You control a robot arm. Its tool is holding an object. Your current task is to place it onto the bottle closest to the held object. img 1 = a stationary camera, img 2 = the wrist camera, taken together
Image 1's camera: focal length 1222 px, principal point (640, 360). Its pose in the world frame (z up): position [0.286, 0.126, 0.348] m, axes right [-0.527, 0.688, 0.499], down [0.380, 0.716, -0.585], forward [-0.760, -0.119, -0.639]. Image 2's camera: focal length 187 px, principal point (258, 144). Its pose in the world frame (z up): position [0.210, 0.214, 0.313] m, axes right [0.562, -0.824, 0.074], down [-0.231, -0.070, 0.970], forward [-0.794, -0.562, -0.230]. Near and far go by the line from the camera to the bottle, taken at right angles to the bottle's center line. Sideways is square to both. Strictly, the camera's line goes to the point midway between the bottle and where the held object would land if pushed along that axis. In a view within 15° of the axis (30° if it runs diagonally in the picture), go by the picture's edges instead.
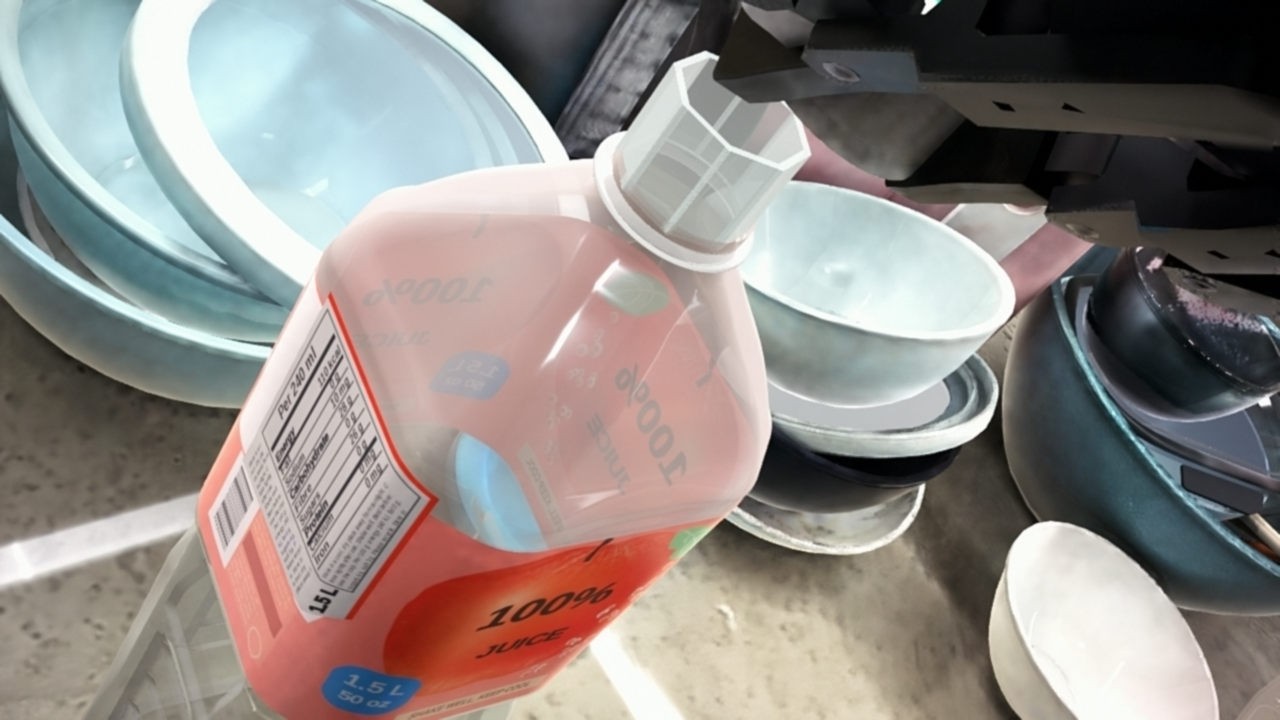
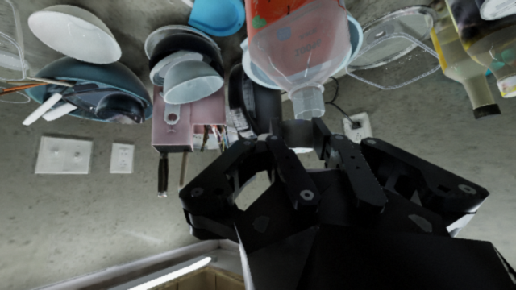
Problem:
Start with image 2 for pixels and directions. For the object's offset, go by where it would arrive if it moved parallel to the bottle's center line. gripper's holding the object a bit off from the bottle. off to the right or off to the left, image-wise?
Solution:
to the left

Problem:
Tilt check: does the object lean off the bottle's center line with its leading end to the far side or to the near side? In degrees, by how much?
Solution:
near side, 0.8°
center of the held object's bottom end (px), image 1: (839, 107)
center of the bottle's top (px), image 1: (743, 108)
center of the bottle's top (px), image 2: (309, 115)
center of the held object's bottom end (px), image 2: (293, 124)
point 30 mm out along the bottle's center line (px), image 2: (314, 148)
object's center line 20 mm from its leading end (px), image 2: (294, 146)
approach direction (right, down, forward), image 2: [-0.07, -0.97, 0.23]
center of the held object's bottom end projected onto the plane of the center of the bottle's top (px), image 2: (292, 117)
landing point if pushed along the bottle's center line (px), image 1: (814, 137)

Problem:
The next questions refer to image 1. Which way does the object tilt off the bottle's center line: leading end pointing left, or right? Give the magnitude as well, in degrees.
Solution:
left, 3.0°

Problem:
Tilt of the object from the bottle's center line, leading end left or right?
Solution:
left
